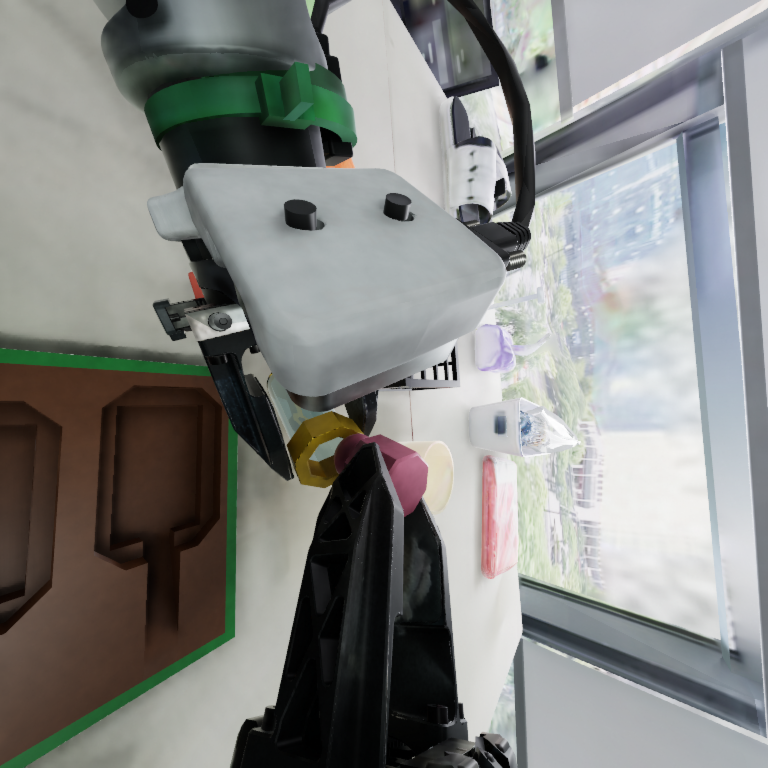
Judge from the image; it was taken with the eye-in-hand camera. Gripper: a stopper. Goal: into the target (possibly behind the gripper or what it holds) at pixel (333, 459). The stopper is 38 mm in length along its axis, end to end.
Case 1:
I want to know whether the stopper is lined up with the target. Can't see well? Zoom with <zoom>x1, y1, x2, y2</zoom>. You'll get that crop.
<zoom>280, 400, 440, 560</zoom>
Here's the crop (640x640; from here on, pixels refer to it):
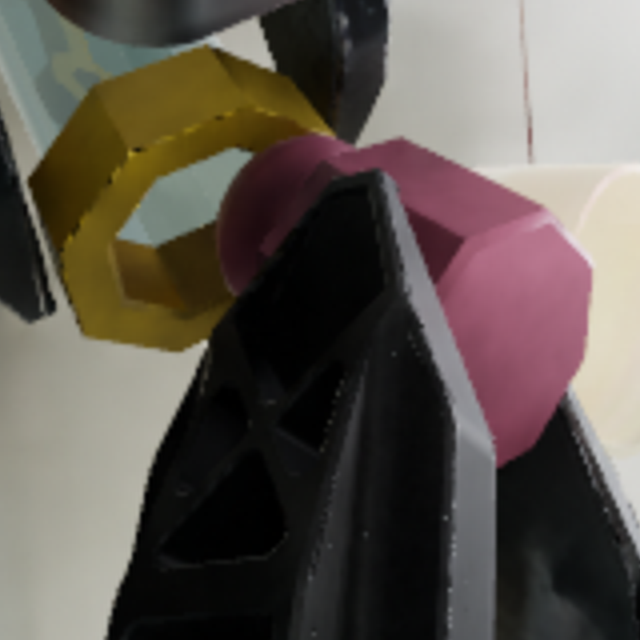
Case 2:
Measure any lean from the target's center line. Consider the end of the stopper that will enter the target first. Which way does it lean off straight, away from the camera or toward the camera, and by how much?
Away from the camera, 8°
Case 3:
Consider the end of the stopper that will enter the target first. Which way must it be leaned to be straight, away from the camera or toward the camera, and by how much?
Toward the camera, 8°
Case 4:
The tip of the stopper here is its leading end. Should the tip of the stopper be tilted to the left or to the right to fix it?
The tip should be tilted to the right.
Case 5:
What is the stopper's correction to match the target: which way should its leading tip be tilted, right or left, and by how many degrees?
Right, 15 degrees
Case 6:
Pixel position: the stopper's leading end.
[280, 211]
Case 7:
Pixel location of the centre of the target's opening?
[212, 236]
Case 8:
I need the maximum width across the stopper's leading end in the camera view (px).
170
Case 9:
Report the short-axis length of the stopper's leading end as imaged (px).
119
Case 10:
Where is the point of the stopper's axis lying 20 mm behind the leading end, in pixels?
[386, 279]
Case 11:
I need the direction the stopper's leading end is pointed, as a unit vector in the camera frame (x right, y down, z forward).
[-0.66, -0.19, 0.72]
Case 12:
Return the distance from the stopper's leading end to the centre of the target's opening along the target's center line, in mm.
3.1
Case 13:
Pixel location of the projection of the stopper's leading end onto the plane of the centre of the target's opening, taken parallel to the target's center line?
[269, 195]
